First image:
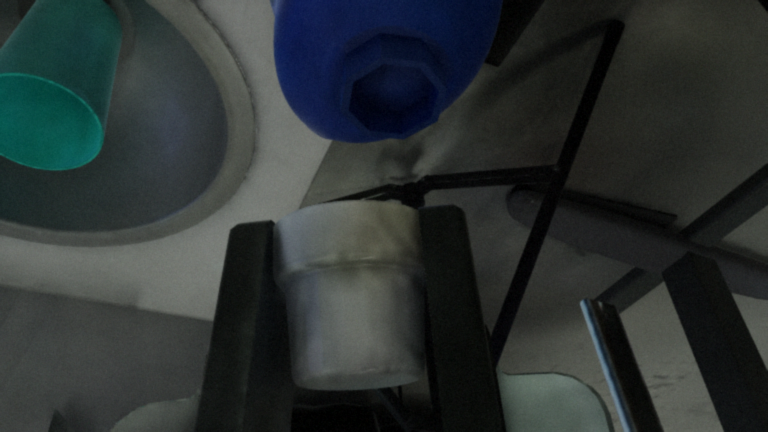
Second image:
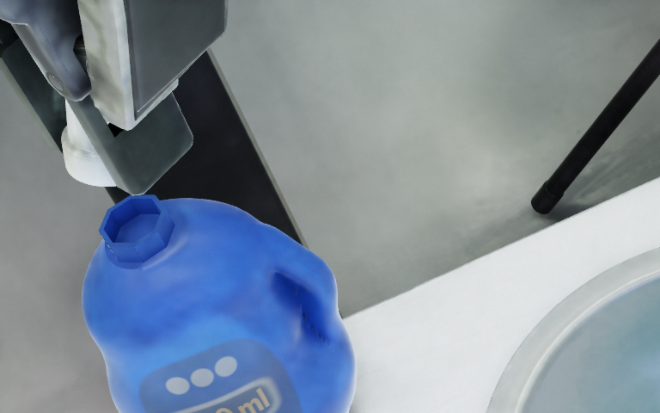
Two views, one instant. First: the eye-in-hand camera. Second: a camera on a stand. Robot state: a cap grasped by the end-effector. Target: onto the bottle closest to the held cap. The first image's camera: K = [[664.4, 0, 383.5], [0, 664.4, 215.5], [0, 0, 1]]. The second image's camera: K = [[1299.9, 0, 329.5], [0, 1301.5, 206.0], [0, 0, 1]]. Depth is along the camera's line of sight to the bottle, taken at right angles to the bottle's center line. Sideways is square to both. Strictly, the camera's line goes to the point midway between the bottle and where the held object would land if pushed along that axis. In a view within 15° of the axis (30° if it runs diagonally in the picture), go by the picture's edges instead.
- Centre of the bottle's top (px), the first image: [393, 101]
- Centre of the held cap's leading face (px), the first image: [352, 228]
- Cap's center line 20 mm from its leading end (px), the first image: [358, 357]
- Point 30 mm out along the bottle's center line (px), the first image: [406, 228]
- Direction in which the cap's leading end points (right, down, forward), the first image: [-0.06, -0.94, 0.35]
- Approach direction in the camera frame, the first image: [-0.06, -0.76, 0.65]
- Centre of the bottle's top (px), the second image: [132, 220]
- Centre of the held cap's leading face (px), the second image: [114, 160]
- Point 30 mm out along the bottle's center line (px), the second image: [86, 146]
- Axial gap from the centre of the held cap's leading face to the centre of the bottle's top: 27.4 mm
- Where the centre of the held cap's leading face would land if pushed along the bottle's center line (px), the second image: [155, 228]
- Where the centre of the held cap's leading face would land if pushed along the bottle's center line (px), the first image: [348, 113]
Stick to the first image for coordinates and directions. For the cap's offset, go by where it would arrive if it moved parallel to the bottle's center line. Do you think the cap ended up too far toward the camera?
No
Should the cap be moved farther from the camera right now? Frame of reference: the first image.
No
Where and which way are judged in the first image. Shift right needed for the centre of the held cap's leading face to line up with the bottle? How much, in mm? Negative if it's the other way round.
+8.3
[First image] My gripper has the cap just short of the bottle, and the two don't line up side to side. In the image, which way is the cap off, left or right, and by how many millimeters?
Left, 8.3 mm
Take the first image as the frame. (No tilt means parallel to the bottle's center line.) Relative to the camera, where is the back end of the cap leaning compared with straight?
Away from the camera
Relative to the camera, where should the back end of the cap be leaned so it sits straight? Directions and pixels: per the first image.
Toward the camera
